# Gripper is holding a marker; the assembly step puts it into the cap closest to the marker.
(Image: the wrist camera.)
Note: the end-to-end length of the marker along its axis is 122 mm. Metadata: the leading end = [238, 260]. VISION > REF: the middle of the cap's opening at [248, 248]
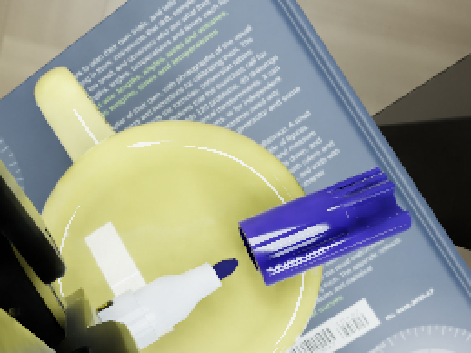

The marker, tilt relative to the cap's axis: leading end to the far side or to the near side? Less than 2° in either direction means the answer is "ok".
far side

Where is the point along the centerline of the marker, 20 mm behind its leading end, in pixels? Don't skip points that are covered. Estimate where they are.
[172, 297]

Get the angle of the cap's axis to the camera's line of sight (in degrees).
85

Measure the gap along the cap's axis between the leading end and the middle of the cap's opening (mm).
4.0

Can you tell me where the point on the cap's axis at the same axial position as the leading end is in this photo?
[234, 254]

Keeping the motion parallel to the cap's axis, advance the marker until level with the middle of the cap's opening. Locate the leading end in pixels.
[252, 254]
